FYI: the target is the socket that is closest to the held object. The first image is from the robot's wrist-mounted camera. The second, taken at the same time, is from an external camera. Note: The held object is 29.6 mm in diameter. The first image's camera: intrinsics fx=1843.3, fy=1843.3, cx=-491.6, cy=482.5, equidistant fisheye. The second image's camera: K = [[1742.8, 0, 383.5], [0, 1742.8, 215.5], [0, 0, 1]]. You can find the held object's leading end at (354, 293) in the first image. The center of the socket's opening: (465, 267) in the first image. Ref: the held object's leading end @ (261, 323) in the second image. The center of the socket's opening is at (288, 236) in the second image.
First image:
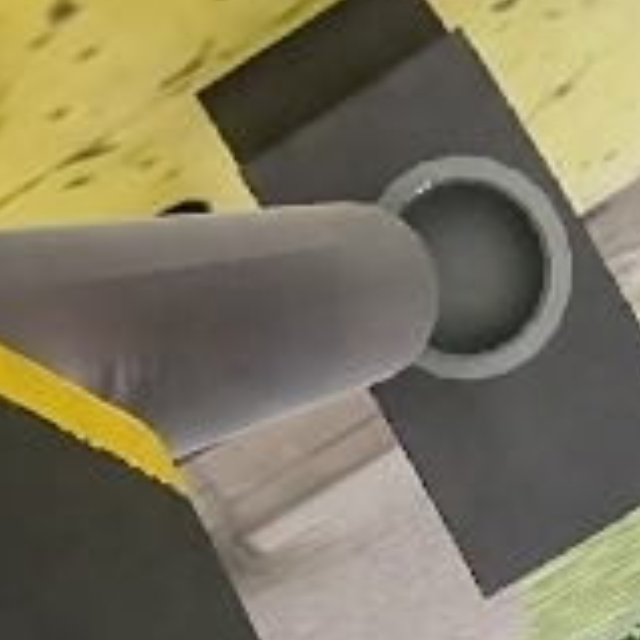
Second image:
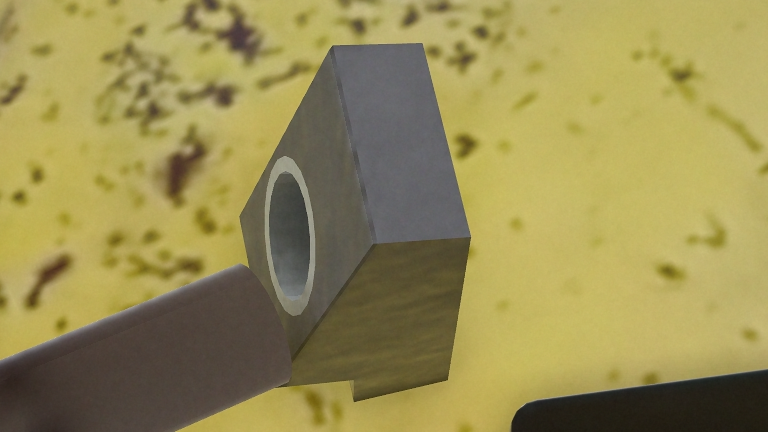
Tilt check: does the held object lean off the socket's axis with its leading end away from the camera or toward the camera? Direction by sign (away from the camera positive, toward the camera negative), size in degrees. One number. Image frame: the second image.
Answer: 0.7
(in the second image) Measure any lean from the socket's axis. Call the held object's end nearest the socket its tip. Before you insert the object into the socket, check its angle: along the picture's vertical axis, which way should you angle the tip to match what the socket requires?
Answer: Down
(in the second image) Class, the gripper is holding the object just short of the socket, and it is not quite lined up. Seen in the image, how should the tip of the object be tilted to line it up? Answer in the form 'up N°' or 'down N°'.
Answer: down 17.2°
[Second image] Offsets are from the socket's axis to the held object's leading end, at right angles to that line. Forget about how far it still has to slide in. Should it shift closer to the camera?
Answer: No
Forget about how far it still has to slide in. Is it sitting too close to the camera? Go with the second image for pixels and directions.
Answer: Yes
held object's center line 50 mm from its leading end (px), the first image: (251, 316)
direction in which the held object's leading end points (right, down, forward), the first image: [0.69, -0.15, 0.71]
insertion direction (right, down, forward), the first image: [0.45, -0.11, 0.89]
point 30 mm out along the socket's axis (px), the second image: (164, 244)
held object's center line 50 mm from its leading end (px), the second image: (61, 407)
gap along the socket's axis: 8.7 mm
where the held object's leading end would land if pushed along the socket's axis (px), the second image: (297, 320)
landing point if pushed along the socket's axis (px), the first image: (354, 293)
